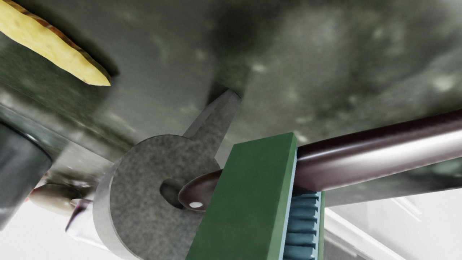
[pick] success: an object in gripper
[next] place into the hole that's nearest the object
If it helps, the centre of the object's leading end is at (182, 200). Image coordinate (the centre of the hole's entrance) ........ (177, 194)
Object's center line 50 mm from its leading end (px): (283, 175)
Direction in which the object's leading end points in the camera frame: [-0.82, 0.32, 0.48]
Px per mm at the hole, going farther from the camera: 2.0
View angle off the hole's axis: 27°
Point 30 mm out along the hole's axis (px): (211, 182)
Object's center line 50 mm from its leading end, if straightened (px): (256, 179)
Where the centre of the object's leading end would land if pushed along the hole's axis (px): (178, 201)
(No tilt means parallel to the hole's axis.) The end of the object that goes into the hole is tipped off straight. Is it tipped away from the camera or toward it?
toward
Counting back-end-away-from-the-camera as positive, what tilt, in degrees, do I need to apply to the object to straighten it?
-19 degrees
